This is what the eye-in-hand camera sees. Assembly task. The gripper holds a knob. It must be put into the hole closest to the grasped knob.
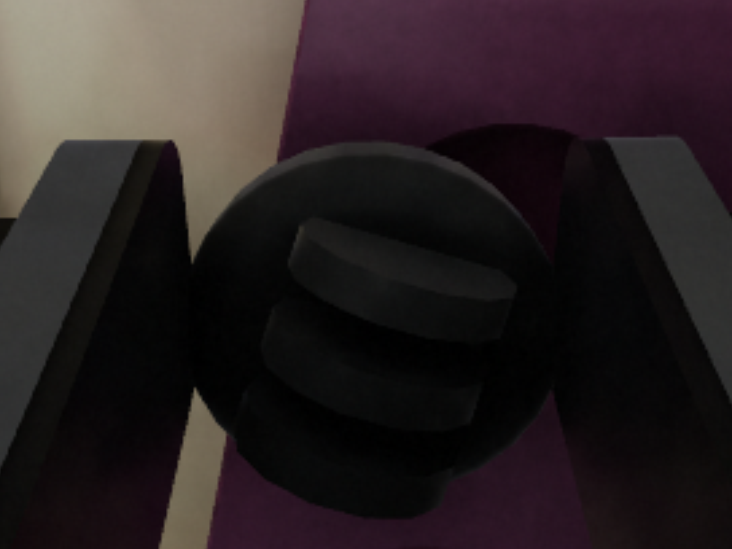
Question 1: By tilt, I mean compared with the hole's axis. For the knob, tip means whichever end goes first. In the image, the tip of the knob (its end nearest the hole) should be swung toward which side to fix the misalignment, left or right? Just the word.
right
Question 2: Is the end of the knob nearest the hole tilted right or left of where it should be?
left
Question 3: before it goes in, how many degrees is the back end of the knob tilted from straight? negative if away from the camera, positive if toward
+5°
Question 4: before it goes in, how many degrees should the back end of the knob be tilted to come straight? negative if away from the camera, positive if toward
-5°
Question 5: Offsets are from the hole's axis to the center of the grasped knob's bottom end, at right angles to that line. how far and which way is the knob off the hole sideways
13 mm left
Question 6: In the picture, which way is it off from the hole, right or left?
left
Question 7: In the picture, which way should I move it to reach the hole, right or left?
right
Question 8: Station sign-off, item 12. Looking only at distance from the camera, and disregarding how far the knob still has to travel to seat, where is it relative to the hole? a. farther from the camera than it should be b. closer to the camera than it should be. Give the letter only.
b
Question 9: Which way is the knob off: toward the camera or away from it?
Toward the camera, 5 mm.
